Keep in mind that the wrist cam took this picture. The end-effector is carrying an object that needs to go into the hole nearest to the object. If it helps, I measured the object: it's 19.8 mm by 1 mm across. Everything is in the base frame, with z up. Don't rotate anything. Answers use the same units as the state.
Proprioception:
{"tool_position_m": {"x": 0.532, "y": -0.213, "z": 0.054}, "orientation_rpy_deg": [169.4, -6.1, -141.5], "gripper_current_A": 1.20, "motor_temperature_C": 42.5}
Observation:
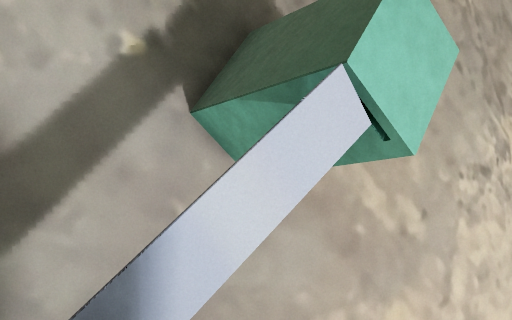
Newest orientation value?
[169.4, -6.1, -141.5]

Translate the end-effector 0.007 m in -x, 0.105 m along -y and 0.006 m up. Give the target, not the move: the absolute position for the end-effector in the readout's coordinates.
{"x": 0.525, "y": -0.318, "z": 0.060}
